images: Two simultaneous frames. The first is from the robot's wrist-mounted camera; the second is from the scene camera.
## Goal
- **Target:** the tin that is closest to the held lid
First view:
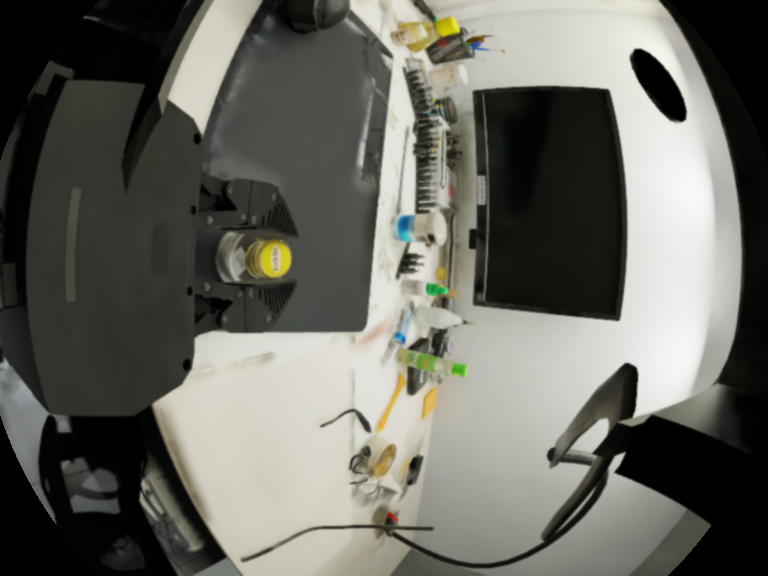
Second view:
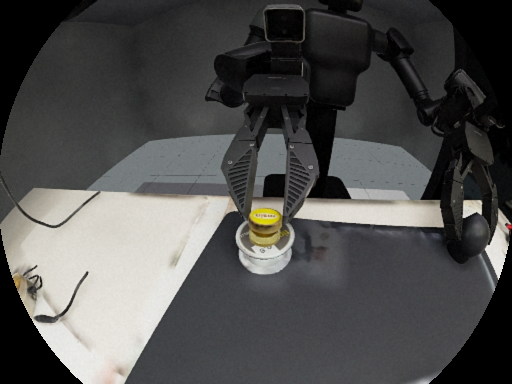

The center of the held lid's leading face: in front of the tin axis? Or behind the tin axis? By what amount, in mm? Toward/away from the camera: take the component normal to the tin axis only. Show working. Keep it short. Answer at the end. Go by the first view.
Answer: The first view: leading end at (271, 259), tin at (267, 259)
The second view: leading end at (265, 223), tin at (264, 227)
Let g be the gap along the axis, d the offset away from the first view's camera, and s the offset downward in the first view
s ≈ -0.6 mm
In the first view it looks 3.4 mm out along the axis: 0.55 g + 0.84 d = 3.4
In the second view it looks 3.6 mm out along the axis: 0.69 g - 0.72 d + 0.08 s = 3.6
Solving: g = 5.7 mm, d = 0.3 mm
=> behind, 0.3 mm

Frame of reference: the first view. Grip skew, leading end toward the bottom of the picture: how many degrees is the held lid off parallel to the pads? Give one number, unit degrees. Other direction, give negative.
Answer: 0

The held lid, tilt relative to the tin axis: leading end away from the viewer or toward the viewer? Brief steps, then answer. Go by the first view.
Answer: Leading end at (271, 259)
10 mm back along its center line: (276, 259)
If it were straight, that would be at (278, 259)
The difference has a component of 1.9 px toward the viewer
At about 1.06 px/mm, that's 1.9 / 1.06 = 1.8 mm
Its rear end leans asin(1.8 / 10) = 10° that way, so its leading end points away from the viewer
=> away
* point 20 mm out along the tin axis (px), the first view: (281, 260)
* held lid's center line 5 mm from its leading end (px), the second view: (265, 218)
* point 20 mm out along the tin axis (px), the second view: (264, 211)
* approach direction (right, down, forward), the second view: [0.03, 0.82, 0.58]
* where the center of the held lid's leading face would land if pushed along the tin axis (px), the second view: (265, 227)
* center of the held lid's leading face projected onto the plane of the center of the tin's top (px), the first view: (267, 259)
